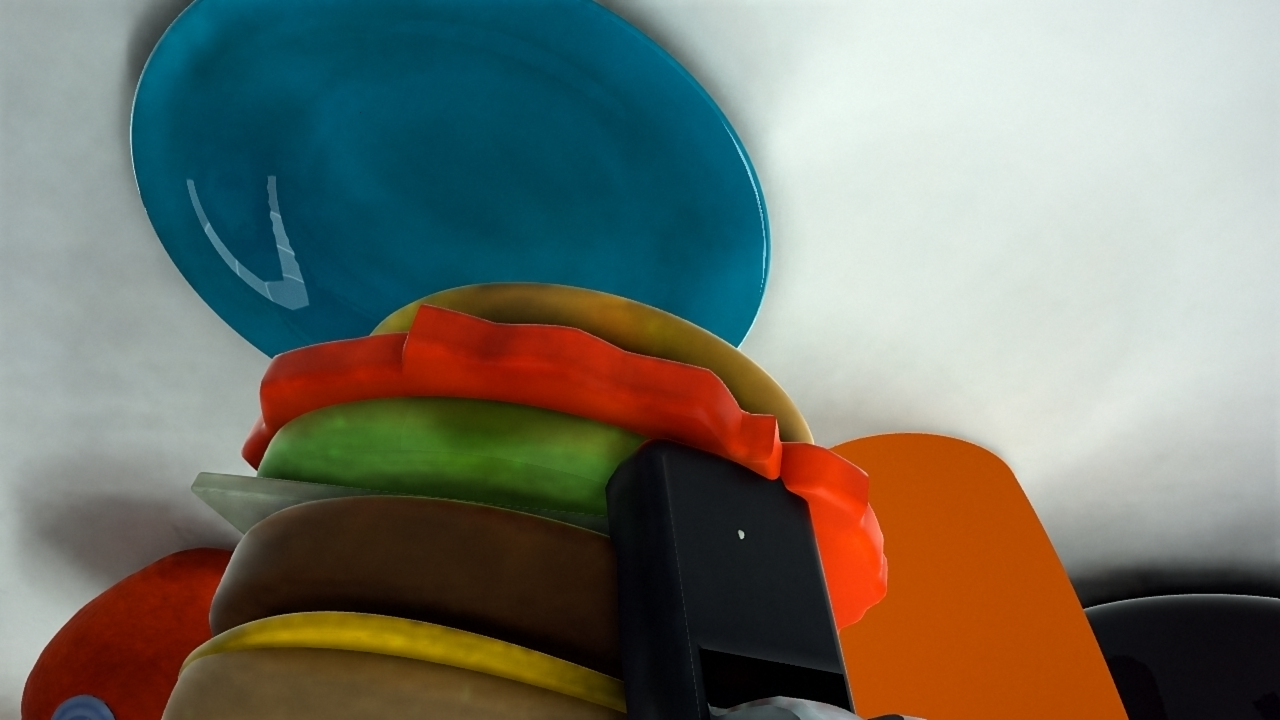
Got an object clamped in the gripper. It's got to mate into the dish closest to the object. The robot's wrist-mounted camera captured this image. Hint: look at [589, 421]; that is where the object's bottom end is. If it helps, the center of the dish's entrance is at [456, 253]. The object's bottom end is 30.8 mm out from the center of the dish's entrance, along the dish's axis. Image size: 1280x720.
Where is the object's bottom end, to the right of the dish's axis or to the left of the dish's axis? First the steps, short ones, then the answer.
Leading end at [589, 421], dish at [456, 253]
Gap along the axis ≈ 30.8 mm
Pushed straight in, it lands at [614, 262]
Its miss has a component of 155.4 px to the right
Scale that way ≈ 6.44 px/mm
Offset = 155.4 / 6.44 = 24.1 mm
Answer: Right

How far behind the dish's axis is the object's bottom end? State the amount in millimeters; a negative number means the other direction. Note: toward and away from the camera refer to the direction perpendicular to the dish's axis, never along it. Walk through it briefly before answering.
Leading end at [589, 421], dish at [456, 253]
Gap along the axis ≈ 30.8 mm
Pushed straight in, it lands at [614, 262]
Its miss has a component of 29.3 px toward the viewer
Scale that way ≈ 4.49 px/mm
Offset = 29.3 / 4.49 = 6.5 mm
Answer: -6.5

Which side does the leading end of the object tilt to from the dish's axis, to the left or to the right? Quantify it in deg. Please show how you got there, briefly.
Leading end at [589, 421]
30 mm back along its center line: [532, 632]
If it were straight, that would be at [556, 629]
The difference has a component of 21.8 px to the left
At about 8.56 px/mm, that's 21.8 / 8.56 = 2.5 mm
Its tail end leans asin(2.5 / 30) = 5° that way, so its leading end points to the right
Answer: 5 degrees right

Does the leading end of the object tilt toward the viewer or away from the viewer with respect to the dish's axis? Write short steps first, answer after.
If it were straight, the object would be seen about 54° from end-on
It's seen about 59° from end-on
Its tail end leans 59 - 54 = 5° away from the viewer, so its leading end points toward the viewer
Answer: Toward
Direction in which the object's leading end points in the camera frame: [0.19, -0.79, 0.58]
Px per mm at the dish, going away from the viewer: 4.4
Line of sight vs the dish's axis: 46 degrees
